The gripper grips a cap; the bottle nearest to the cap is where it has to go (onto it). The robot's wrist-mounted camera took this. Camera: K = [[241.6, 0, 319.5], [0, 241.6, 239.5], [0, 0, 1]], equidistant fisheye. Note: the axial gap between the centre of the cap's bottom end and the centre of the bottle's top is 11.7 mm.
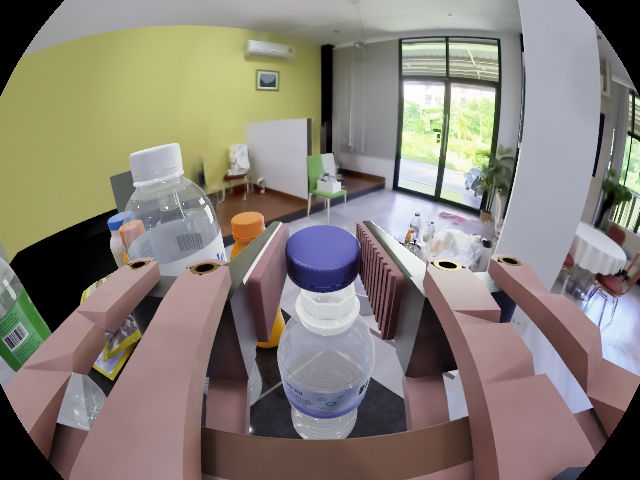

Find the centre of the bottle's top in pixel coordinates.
(328, 287)
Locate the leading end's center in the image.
(322, 266)
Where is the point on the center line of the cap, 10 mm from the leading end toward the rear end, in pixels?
(322, 247)
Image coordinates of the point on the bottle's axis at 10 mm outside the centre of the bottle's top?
(328, 269)
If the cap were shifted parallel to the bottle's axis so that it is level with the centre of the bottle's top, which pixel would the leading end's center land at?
(322, 287)
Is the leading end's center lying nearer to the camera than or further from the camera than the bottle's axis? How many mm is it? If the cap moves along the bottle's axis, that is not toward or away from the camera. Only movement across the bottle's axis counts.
0.1 mm further
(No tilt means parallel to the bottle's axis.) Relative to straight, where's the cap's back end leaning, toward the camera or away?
It's leaning toward the camera.
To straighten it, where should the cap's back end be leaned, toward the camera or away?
It should be leaned away from the camera.
